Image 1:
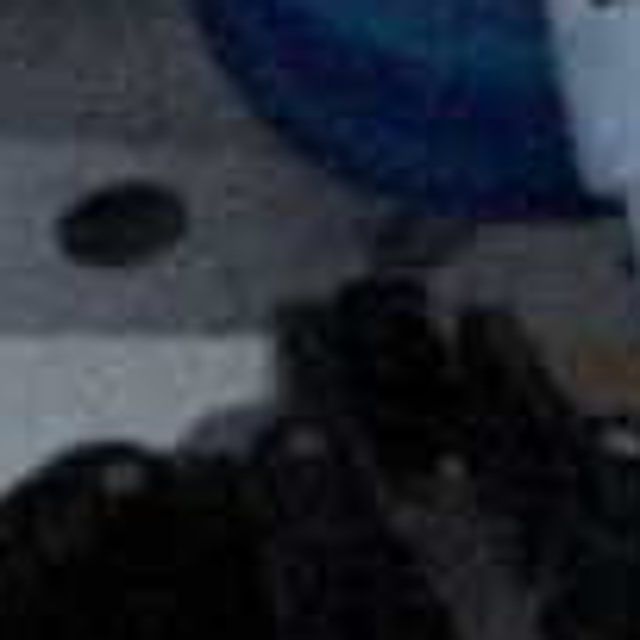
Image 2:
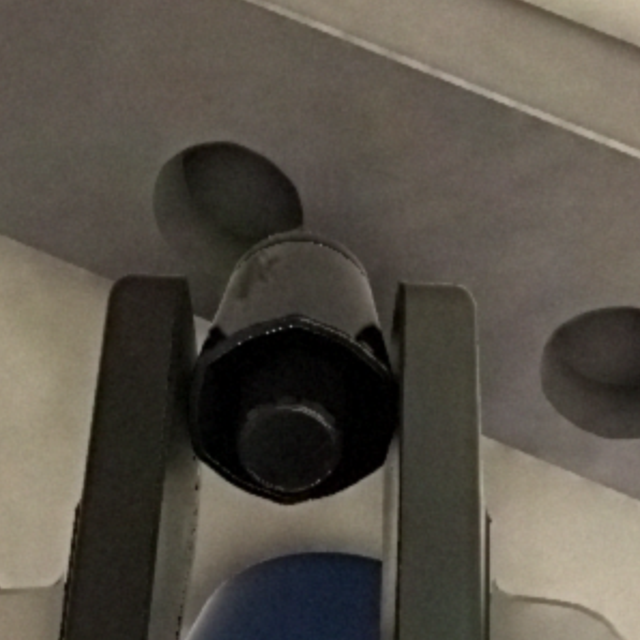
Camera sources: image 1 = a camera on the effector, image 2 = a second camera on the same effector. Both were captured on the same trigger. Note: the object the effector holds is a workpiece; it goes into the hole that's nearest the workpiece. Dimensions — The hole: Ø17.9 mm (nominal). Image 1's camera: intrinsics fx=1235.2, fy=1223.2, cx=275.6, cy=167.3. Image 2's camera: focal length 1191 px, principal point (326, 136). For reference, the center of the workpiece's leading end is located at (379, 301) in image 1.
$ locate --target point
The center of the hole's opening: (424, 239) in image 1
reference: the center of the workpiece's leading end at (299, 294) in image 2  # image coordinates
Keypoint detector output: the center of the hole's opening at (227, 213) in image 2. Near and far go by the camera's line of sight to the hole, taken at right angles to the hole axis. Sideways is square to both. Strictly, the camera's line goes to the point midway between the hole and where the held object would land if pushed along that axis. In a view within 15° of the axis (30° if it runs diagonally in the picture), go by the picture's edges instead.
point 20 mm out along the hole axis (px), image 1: (472, 346)
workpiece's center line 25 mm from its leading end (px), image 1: (396, 468)
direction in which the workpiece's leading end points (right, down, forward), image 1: [-0.04, -0.81, 0.59]
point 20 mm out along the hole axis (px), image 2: (168, 308)
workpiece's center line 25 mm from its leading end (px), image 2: (290, 429)
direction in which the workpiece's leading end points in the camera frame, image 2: [0.01, -0.33, 0.94]
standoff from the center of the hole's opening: 11.2 mm
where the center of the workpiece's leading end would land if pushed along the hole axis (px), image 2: (323, 242)
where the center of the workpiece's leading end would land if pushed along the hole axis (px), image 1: (355, 242)
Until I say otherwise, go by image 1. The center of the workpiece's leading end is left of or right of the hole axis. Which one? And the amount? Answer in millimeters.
left, 9.7 mm
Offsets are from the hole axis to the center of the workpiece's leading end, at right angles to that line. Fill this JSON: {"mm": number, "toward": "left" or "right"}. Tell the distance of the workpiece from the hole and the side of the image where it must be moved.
{"mm": 9.7, "toward": "right"}
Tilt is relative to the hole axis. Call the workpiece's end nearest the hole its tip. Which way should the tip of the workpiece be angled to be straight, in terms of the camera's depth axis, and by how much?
Away from the camera, 2°
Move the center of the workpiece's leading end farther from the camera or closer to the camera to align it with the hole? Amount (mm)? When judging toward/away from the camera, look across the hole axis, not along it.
farther, 6.0 mm
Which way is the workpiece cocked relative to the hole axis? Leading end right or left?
right
